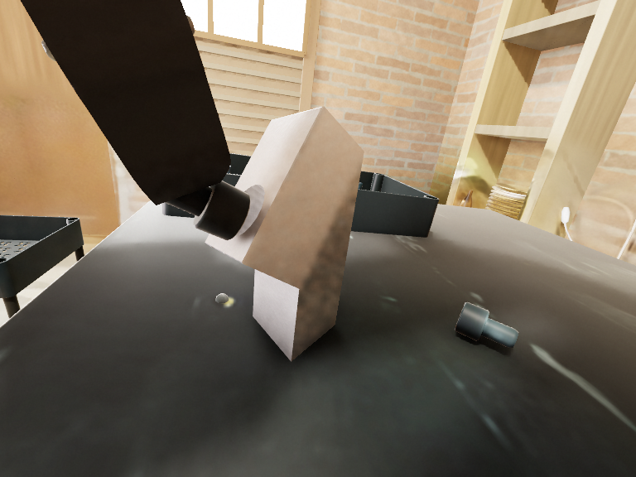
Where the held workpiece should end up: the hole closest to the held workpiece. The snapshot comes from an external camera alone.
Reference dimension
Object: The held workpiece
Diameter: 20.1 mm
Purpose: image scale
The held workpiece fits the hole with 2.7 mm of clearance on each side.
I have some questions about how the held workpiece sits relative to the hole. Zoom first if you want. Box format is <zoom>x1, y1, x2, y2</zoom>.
<zoom>180, 150, 340, 310</zoom>
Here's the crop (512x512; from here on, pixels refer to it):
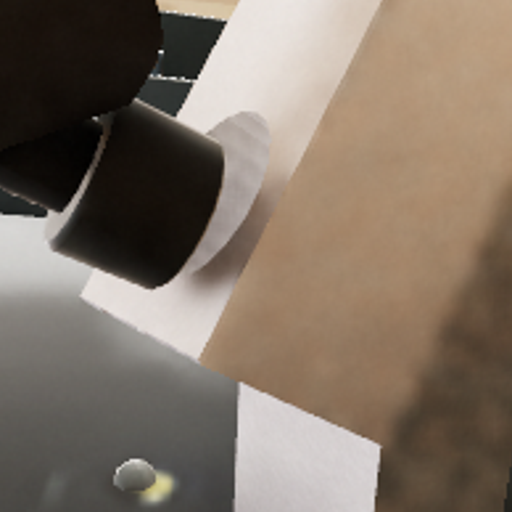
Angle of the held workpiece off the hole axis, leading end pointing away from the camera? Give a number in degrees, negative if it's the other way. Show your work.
If it were straight, the held workpiece would be seen about 65° from end-on
It's seen about 74° from end-on
Its rear end leans 74 - 65 = 9° farther from the camera, so its leading end points closer to the camera
Final answer: -9
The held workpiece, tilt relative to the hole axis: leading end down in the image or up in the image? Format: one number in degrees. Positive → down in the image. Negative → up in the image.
-5
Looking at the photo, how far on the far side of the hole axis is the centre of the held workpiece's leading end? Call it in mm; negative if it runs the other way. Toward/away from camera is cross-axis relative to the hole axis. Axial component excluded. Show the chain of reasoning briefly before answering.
Leading end at x=188, y=217, hole at x=206, y=193
Gap along the axis ≈ 4.2 mm
Pushed straight in, it lands at x=215, y=233
Its miss has a component of 28.3 px closer to the camera
Scale that way ≈ 3.42 px/mm
Offset = 28.3 / 3.42 = 8.3 mm
Final answer: -8.3
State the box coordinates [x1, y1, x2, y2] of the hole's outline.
[148, 111, 270, 280]
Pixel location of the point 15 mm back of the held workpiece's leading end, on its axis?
x=71, y=164
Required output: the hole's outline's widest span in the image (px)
191 px
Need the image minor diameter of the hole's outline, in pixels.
83 px
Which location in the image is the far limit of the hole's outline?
x=172, y=175
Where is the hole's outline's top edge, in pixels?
x=255, y=111
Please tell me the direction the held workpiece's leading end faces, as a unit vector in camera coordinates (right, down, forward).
[0.77, 0.38, 0.52]
